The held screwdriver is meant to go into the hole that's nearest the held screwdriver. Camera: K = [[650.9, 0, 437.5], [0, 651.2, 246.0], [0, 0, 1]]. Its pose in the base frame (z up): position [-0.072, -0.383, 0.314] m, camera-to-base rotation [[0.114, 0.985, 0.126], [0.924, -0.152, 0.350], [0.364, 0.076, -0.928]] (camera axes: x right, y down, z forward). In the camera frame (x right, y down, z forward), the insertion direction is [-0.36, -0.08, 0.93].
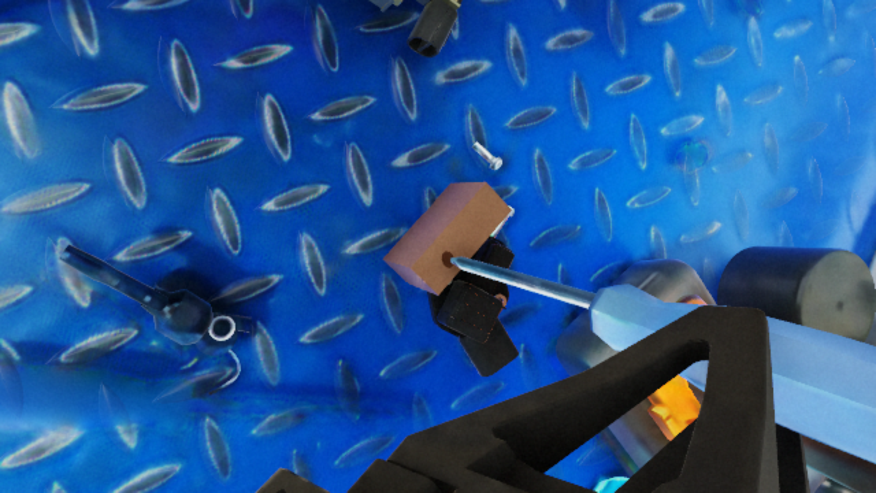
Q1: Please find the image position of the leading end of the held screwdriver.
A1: [452, 260]
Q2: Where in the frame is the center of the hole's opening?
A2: [448, 259]
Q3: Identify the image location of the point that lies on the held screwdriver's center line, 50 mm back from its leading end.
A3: [520, 284]
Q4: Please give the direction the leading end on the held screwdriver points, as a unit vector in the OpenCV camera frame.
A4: [-0.45, -0.15, 0.88]
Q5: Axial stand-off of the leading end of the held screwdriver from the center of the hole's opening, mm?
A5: 5.0 mm
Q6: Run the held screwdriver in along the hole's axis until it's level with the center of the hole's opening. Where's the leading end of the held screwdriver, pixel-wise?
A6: [447, 259]
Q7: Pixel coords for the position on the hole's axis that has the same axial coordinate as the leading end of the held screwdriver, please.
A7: [452, 260]
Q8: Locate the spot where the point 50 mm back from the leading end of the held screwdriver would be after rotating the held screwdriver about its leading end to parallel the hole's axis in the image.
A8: [508, 274]
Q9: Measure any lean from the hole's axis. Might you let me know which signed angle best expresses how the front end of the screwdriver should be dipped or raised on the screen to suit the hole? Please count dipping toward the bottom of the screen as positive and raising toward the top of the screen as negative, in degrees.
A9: +3°
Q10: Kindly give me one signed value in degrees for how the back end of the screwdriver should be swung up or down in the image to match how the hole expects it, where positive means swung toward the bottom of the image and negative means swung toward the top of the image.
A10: -3°
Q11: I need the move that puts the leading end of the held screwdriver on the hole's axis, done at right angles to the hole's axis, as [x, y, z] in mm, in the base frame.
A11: [0.2, 0.0, 0.0]
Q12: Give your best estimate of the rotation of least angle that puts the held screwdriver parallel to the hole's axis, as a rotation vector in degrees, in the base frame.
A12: [5, -5, 0]
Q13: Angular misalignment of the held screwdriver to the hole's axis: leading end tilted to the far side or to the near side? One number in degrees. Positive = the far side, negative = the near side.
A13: -7
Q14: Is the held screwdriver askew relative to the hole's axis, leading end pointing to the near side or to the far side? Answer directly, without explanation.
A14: Near side
